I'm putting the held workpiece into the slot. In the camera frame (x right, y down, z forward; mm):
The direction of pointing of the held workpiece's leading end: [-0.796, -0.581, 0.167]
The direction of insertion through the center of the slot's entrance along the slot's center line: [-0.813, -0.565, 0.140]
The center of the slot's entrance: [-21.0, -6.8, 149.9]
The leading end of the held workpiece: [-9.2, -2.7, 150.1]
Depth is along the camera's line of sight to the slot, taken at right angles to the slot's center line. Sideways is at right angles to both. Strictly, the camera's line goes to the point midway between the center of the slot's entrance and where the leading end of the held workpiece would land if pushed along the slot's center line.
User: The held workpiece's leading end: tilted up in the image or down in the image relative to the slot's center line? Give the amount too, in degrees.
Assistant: Up, 1.4°
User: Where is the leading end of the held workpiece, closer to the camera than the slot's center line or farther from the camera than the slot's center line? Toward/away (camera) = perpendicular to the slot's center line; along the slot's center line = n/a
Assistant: Farther
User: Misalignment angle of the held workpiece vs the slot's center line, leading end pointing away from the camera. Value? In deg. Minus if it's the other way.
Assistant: 1.5
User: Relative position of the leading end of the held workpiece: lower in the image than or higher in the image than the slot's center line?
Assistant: Higher
